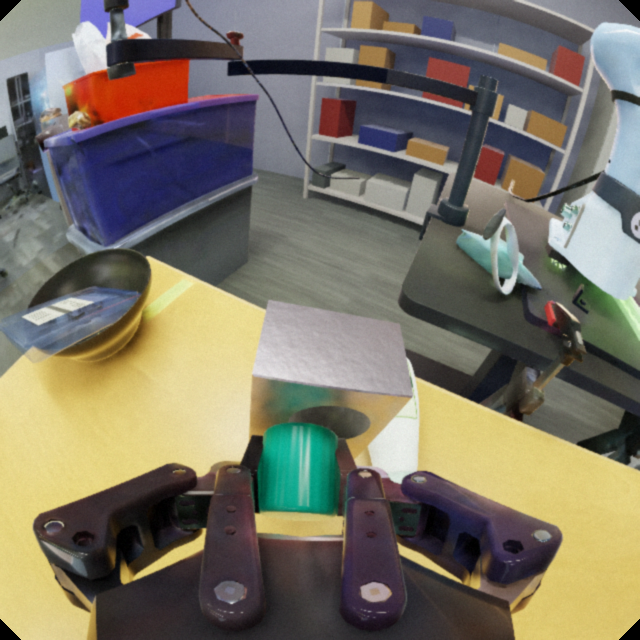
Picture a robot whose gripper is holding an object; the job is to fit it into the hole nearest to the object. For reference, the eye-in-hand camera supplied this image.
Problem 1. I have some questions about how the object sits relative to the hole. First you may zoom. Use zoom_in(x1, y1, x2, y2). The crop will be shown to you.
zoom_in(220, 310, 440, 530)
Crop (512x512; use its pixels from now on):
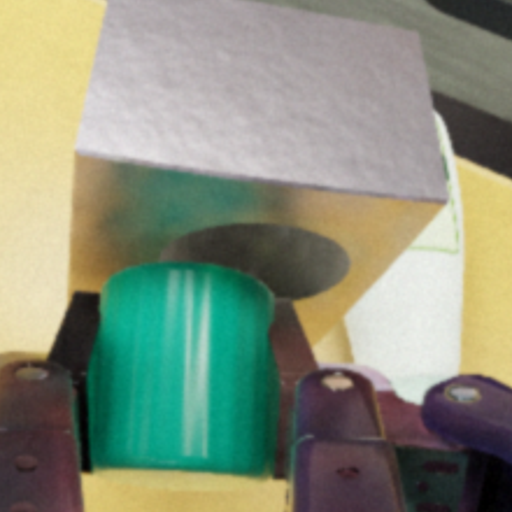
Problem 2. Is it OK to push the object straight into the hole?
No. Shift the object 12.9 mm right and 6.6 mm towards the camera. Then guide it straight in.
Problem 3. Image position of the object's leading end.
(187, 294)
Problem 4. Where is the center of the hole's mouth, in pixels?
(254, 268)
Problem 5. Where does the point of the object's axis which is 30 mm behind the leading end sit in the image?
(179, 438)
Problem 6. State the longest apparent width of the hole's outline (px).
193 px
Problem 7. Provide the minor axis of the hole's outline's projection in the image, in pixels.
81 px
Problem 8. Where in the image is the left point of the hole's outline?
(158, 263)
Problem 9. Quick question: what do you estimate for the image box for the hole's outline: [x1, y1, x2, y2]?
[158, 223, 351, 304]
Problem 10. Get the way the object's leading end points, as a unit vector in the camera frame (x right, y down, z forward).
[0.02, -0.71, 0.70]
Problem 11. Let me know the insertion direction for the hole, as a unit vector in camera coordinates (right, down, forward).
[0.03, -0.70, 0.71]
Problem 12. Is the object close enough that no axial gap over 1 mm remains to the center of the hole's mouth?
No
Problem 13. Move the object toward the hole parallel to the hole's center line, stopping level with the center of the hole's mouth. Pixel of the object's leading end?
(188, 279)
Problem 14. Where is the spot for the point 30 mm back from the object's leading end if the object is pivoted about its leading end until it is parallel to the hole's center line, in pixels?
(177, 438)
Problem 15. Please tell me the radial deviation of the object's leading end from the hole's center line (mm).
14.5 mm
